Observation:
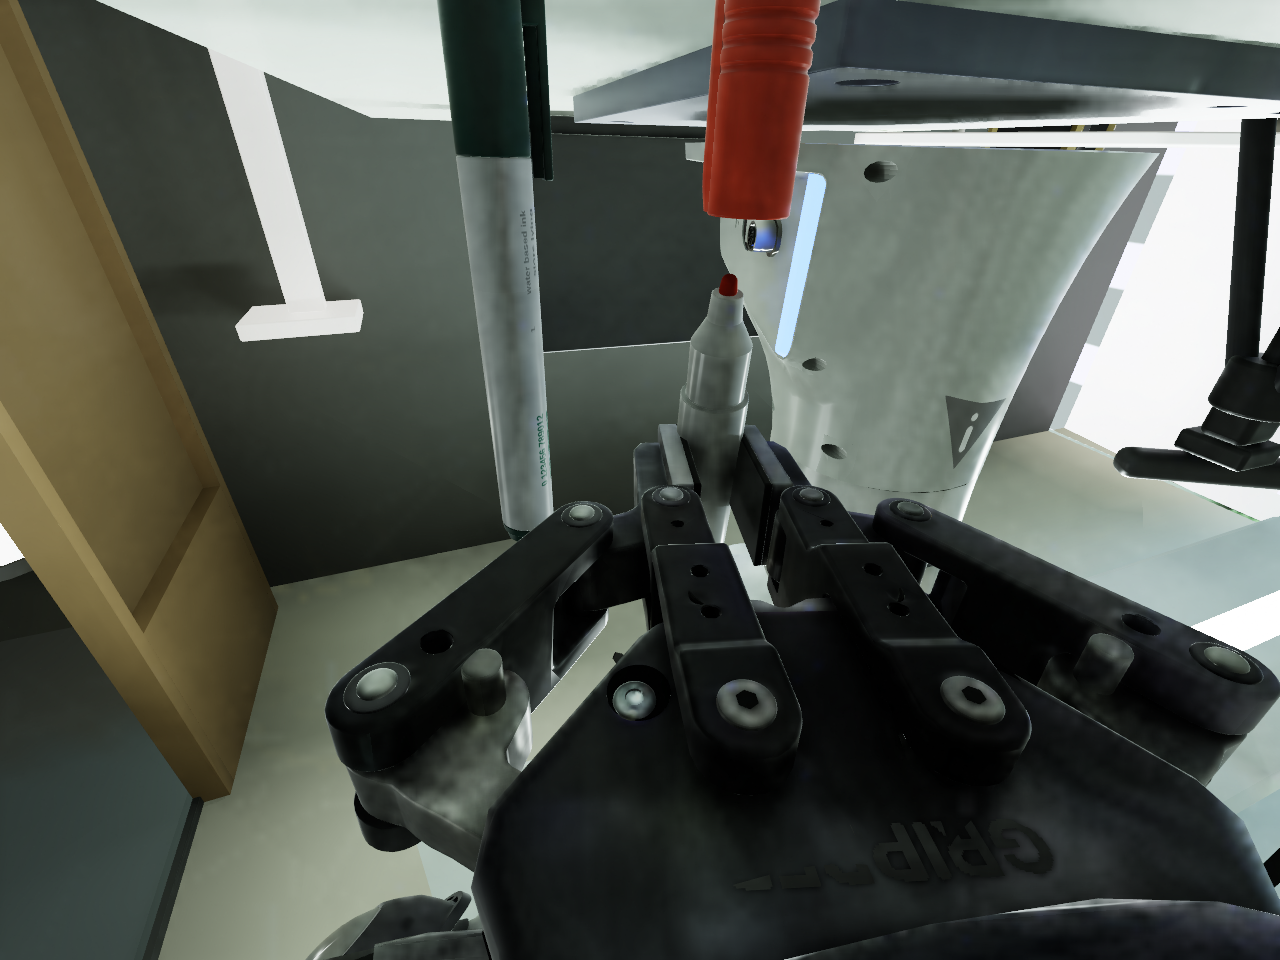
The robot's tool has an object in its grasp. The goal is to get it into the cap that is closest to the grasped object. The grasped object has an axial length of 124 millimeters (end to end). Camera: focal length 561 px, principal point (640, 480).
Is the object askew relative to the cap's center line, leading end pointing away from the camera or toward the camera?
toward
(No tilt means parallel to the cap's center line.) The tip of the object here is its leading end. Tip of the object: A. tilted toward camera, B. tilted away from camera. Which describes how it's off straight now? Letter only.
A
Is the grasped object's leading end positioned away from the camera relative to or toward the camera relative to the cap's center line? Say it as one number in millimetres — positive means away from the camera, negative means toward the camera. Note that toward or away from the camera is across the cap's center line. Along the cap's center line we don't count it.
-2
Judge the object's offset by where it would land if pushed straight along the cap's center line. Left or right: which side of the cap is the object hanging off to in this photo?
left
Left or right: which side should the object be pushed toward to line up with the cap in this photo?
right
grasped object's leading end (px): (730, 274)
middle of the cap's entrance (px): (747, 214)
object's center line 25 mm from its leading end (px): (716, 376)
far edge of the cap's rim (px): (747, 211)
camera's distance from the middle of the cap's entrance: 13.0 cm
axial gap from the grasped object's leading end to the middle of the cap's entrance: 12 mm
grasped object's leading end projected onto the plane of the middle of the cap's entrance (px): (735, 215)
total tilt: 11°
